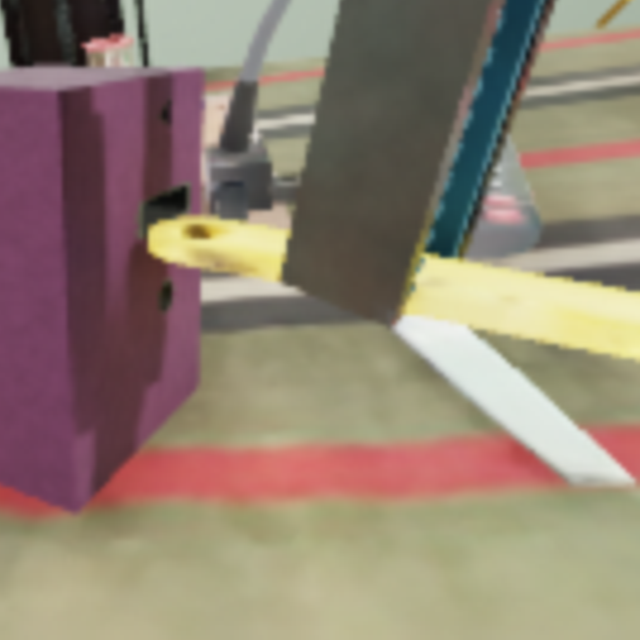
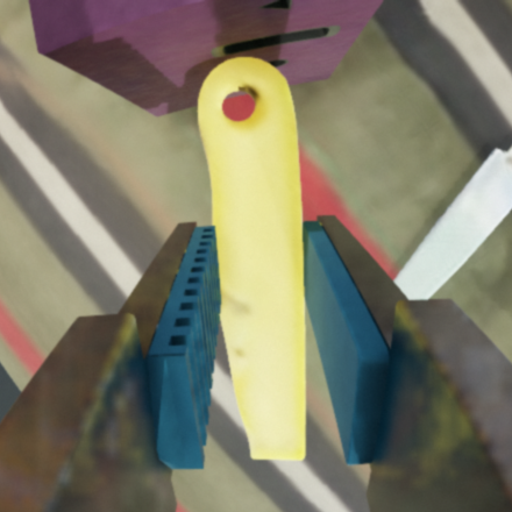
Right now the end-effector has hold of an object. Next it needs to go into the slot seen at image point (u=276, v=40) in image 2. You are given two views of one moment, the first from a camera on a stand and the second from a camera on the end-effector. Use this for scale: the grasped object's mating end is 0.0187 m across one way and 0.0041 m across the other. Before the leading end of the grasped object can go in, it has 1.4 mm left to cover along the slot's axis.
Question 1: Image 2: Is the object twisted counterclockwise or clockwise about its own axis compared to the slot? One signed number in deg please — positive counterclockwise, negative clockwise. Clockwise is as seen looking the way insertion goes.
0.3

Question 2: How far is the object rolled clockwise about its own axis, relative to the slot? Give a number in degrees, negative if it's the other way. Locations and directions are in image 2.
-0.3

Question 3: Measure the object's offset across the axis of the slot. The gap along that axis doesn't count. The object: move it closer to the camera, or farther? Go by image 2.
Closer

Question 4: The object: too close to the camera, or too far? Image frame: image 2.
Too far

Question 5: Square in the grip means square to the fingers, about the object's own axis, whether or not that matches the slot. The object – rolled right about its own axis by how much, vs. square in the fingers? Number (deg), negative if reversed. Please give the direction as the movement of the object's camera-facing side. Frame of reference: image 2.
-1.4
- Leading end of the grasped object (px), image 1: [156, 231]
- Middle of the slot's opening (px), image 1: [166, 208]
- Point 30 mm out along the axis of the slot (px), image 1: [319, 226]
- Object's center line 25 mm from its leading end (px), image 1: [279, 255]
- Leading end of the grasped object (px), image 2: [241, 58]
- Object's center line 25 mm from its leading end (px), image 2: [253, 179]
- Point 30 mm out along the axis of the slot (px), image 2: [311, 188]
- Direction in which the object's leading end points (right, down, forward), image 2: [-0.10, -0.94, -0.33]
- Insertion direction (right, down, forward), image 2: [-0.22, -0.92, -0.32]
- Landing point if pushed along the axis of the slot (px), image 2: [239, 51]
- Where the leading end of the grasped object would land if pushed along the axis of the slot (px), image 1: [149, 230]

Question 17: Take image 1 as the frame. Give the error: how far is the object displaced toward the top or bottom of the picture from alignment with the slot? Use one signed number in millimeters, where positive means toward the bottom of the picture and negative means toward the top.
+4.8 mm

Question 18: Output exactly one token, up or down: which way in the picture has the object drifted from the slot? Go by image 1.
down
